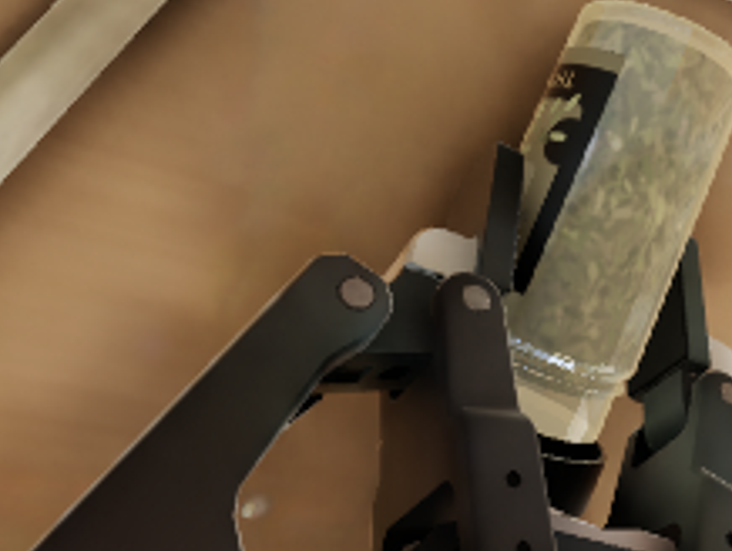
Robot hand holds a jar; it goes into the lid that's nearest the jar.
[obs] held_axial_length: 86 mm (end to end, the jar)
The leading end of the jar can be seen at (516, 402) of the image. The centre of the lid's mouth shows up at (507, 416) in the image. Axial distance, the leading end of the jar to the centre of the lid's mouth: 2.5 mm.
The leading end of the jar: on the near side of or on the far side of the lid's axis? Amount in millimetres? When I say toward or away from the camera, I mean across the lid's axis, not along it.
Hard to tell from this view: probably between 2 mm to the near side and 12 mm to the far side. I'd look again from closer, or from another side.
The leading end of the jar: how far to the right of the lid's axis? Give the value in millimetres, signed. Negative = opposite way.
1
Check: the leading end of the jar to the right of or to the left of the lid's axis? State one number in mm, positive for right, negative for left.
1
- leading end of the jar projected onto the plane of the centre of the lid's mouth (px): (511, 413)
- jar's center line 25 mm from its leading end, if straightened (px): (560, 292)
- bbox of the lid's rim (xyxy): [411, 376, 600, 461]
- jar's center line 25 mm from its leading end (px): (562, 293)
